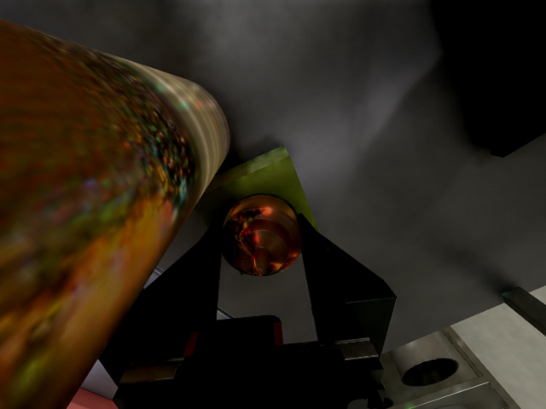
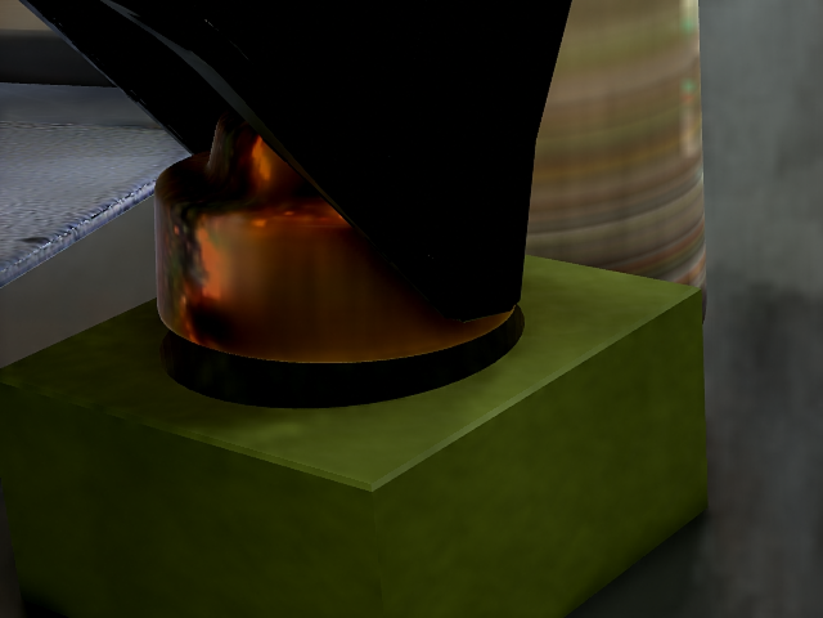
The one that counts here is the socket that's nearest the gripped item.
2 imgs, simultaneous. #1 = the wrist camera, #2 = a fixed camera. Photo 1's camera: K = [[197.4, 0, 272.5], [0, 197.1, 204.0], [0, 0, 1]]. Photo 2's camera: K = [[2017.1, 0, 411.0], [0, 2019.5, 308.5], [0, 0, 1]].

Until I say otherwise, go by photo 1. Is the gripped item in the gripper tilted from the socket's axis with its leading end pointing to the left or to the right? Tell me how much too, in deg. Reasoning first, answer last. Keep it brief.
Leading end at (261, 229)
30 mm back along its center line: (261, 252)
If it were straight, that would be at (261, 255)
The difference has a component of 0.5 px to the left
At about 1.56 px/mm, that's 0.5 / 1.56 = 0.3 mm
Its rear end leans asin(0.3 / 30) = 1° that way, so its leading end points to the right
Final answer: 1 degree right
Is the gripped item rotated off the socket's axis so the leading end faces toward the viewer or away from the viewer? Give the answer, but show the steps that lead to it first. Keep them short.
If it were straight, the gripped item would be seen about 34° from end-on
It's seen about 30° from end-on
Its rear end leans 34 - 30 = 4° toward the viewer, so its leading end points away from the viewer
Final answer: Away
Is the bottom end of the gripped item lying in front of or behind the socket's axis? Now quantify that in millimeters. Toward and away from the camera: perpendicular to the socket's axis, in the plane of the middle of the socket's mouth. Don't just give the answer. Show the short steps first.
Photo 1: leading end at (261, 229), socket at (262, 226)
Photo 2: leading end at (337, 303), socket at (341, 332)
Let g be the gap along the axis, d the offset away from photo 1's camera, and s the offset to the right in photo 1
s ≈ -1.2 mm
In photo 1 it looks 2.3 mm out along the axis: 0.55 g + 0.83 d + 0.01 s = 2.3
In photo 2 it looks 4.7 mm out along the axis: 0.93 g - 0.15 d - 0.34 s = 4.7
Solving: g = 4.6 mm, d = -0.2 mm
Final answer: 0.2 mm in front
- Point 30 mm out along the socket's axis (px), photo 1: (263, 251)
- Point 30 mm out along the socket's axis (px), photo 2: (323, 153)
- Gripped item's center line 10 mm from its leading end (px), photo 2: (336, 243)
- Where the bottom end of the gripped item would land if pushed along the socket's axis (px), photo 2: (340, 329)
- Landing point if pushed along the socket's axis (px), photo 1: (261, 226)
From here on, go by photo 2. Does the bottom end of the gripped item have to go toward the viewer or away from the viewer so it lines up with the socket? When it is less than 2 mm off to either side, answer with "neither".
neither
